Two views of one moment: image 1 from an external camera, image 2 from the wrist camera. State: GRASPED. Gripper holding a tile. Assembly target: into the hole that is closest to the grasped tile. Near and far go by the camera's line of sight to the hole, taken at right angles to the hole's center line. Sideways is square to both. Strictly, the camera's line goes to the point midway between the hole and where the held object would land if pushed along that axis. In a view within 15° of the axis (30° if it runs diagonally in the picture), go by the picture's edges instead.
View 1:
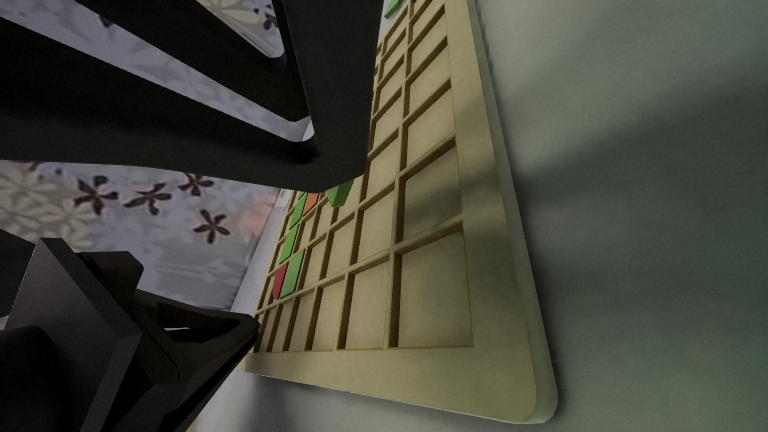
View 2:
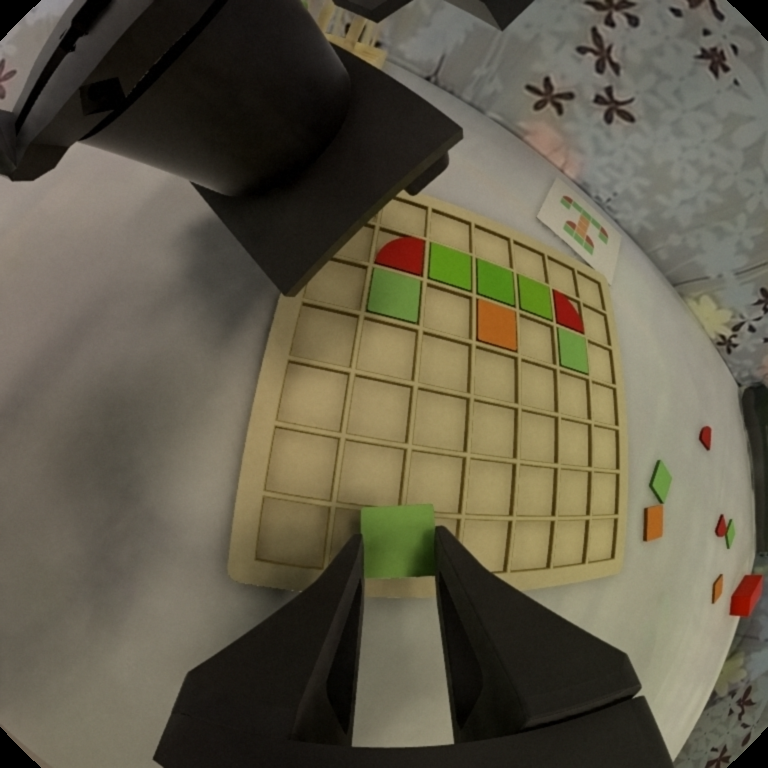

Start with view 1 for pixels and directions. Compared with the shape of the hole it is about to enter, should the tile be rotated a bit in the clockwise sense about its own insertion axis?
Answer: Yes
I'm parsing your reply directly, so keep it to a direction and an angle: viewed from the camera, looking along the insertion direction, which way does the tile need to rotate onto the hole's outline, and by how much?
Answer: clockwise 7°
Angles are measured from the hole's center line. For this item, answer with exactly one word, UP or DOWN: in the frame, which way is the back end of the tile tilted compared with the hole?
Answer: DOWN
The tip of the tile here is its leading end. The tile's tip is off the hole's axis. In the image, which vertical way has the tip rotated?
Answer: Up
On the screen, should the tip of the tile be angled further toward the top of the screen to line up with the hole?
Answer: No
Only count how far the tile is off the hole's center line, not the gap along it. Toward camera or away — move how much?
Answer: 6.7 mm toward the camera.
